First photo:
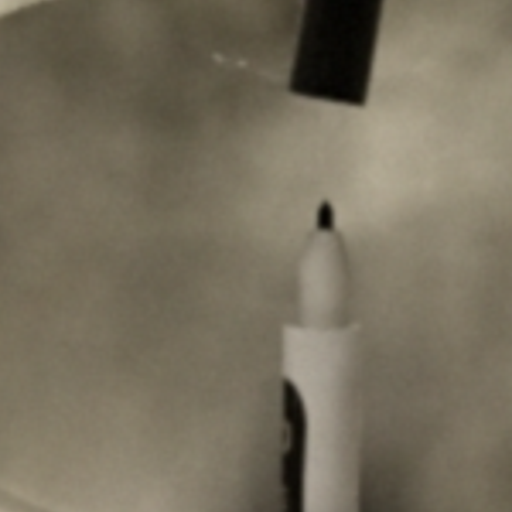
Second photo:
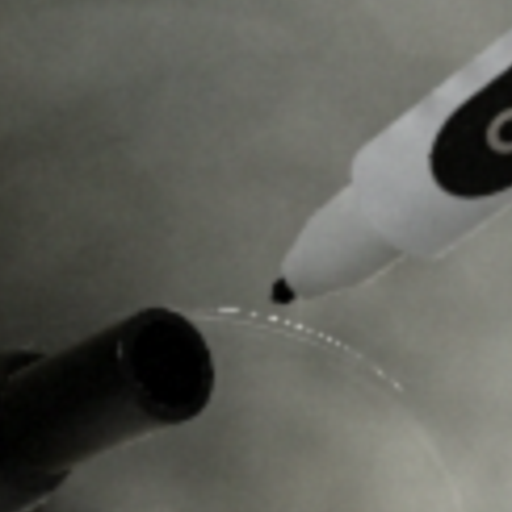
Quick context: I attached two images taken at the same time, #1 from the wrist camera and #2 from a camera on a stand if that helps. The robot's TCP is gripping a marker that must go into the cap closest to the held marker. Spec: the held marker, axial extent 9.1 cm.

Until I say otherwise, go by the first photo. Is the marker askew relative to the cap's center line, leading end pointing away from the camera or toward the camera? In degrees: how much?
away, 4°
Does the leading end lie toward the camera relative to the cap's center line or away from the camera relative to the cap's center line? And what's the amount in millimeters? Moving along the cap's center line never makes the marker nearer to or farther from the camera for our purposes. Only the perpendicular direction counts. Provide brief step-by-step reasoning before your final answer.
The first photo: leading end at (325, 198), cap at (325, 100)
The second photo: leading end at (270, 301), cap at (168, 363)
Let g be the gap along the axis, d the offset away from the first photo's camera, and s the offset to the right in the first photo
s ≈ 2.2 mm
In the first photo it looks 12.1 mm out along the axis: 1.0 g + 0.01 d = 12.1
In the second photo it looks -1.2 mm across the axis (down is positive): 0.74 d - 0.67 s = -1.2
Solving: g = 12.1 mm, d = 0.4 mm
Answer: away, 0.4 mm
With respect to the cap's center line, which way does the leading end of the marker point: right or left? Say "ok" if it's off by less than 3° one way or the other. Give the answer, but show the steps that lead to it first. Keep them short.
Leading end at (325, 198)
30 mm back along its center line: (320, 435)
If it were straight, that would be at (282, 427)
The difference has a component of 39.1 px right
At about 7.79 px/mm, that's 39.1 / 7.79 = 5.0 mm
Its back end leans asin(5.0 / 30) = 10° that way, so its leading end points left
Answer: left
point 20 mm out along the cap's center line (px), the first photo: (297, 257)
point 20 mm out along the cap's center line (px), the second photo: (328, 291)
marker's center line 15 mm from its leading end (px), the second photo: (393, 208)
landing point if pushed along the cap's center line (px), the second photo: (177, 344)
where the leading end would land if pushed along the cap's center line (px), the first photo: (342, 103)
